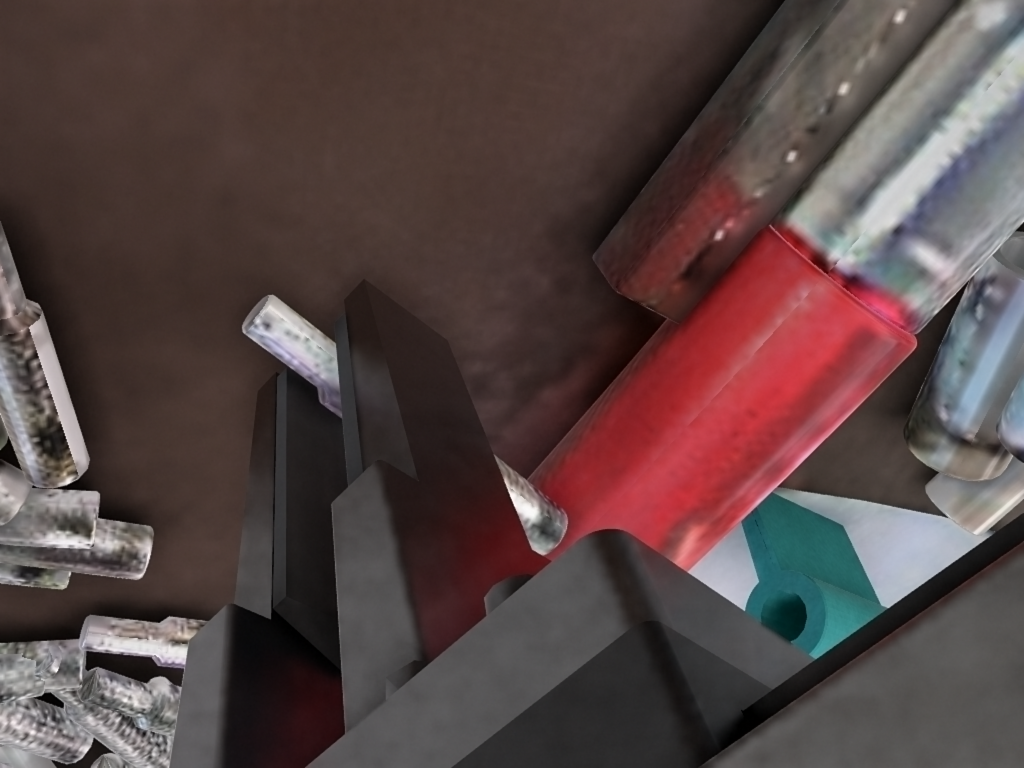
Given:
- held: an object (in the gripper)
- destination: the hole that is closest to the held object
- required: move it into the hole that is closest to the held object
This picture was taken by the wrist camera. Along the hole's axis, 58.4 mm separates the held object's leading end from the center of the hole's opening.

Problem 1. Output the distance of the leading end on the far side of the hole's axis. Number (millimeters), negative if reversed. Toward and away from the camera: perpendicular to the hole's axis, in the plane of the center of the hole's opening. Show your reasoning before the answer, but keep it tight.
Leading end at (547, 533), hole at (783, 616)
Gap along the axis ≈ 58.4 mm
Pushed straight in, it lands at (768, 610)
Its miss has a component of 16.3 px farther from the camera
Scale that way ≈ 4.56 px/mm
Offset = 16.3 / 4.56 = 3.6 mm
=> 3.6

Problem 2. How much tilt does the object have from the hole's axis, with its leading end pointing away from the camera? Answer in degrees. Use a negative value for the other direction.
-4

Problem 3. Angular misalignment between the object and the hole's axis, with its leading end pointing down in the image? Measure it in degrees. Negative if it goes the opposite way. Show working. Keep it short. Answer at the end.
Leading end at (547, 533)
50 mm back along its center line: (290, 338)
If it were straight, that would be at (249, 428)
The difference has a component of 100.8 px up in the image
At about 7.99 px/mm, that's 100.8 / 7.99 = 12.6 mm
Its tail end leans asin(12.6 / 50) = 15° that way, so its leading end points down in the image
=> 15
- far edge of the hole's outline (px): (761, 608)
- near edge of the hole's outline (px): (806, 624)
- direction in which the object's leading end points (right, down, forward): [0.68, 0.58, 0.45]
